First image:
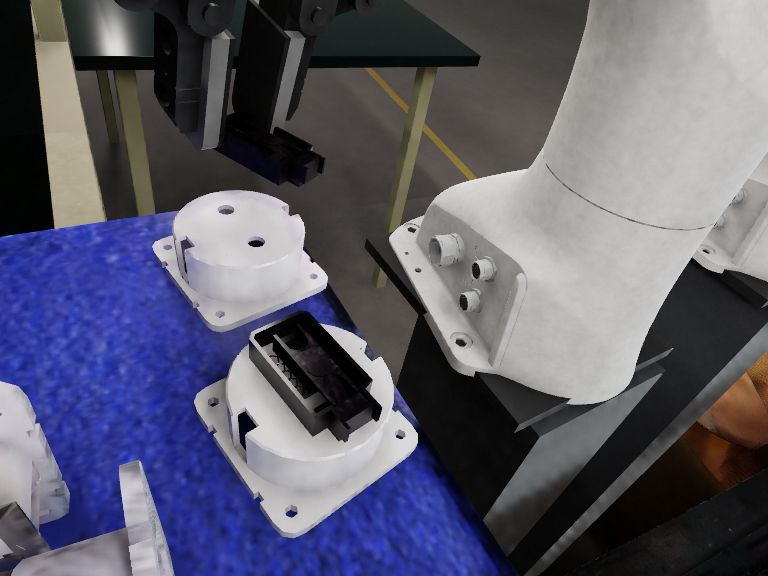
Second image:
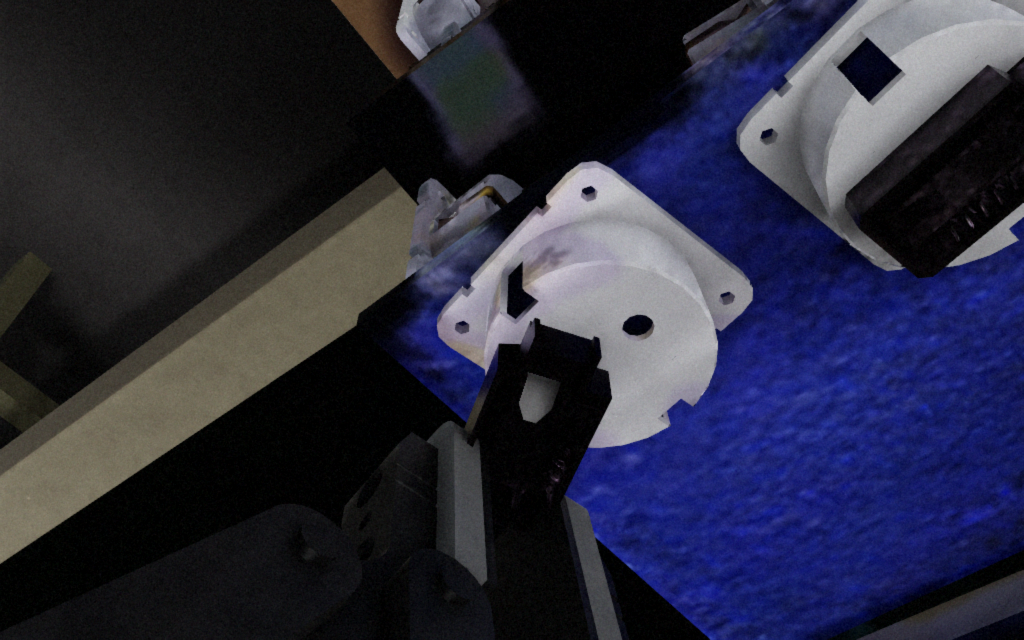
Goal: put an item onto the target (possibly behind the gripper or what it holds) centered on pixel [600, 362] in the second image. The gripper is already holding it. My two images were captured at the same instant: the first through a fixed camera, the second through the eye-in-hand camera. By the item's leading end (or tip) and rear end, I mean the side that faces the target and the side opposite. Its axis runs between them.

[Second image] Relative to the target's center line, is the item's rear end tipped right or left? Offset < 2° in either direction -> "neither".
neither

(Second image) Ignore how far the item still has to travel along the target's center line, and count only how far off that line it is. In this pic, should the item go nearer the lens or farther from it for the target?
Farther

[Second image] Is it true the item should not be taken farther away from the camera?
No

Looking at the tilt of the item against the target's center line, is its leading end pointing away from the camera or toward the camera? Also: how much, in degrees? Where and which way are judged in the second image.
away, 4°

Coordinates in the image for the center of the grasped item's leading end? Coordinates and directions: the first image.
(264, 158)

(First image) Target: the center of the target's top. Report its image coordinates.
(240, 225)

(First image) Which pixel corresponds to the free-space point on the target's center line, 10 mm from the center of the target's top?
(240, 199)

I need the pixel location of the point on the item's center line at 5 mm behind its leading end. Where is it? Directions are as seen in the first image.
(266, 144)

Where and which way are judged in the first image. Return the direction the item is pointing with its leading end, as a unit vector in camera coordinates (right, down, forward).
[-0.25, 0.72, 0.65]

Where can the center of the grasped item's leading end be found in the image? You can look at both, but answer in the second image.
(527, 416)

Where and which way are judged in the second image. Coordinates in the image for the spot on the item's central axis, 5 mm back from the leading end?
(527, 435)

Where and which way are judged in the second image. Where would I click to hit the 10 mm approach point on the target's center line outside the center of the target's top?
(606, 398)

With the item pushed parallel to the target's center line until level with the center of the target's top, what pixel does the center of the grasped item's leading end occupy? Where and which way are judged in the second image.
(525, 349)

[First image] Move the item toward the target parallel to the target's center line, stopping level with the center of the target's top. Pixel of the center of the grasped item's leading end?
(263, 205)

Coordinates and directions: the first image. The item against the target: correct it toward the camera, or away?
toward the camera
